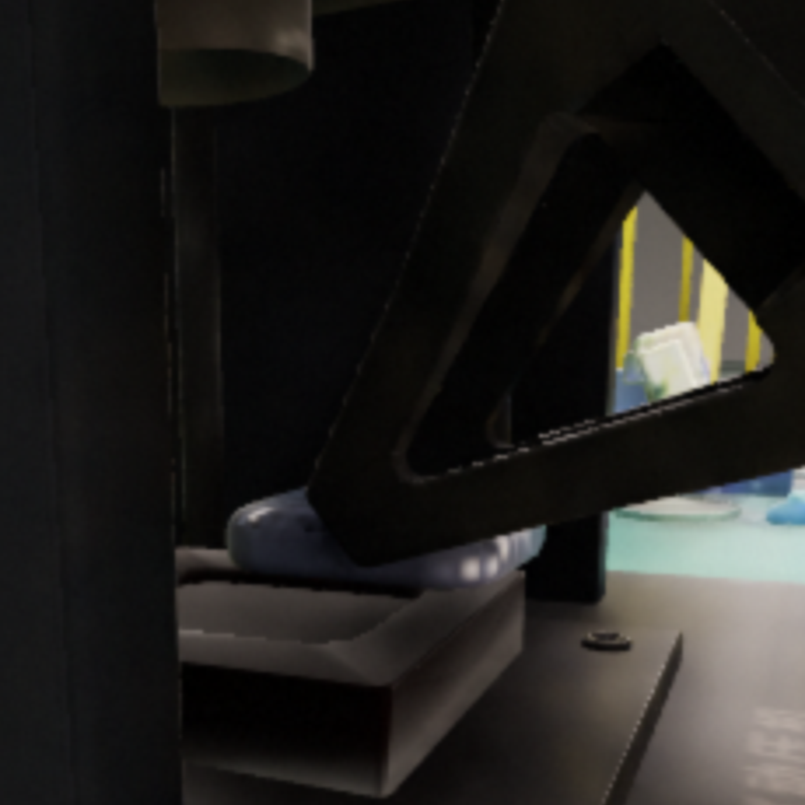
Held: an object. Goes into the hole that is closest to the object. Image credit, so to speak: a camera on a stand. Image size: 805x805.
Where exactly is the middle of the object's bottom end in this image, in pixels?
[384, 560]
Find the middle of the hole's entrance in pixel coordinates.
[254, 598]
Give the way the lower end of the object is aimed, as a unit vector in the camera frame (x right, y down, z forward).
[0.04, 0.98, 0.21]
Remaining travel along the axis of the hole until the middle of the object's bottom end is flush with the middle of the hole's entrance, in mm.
8.4 mm
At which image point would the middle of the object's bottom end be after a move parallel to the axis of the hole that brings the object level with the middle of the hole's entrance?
[384, 609]
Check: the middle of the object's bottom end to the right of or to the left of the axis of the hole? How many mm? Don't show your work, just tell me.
right, 21.9 mm
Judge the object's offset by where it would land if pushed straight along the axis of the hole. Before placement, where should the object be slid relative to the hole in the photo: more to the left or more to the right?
It should be slid more to the left.
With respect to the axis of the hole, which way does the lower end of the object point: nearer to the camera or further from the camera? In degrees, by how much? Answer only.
0°
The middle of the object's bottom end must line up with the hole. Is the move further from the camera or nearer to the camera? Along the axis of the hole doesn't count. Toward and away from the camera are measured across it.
further
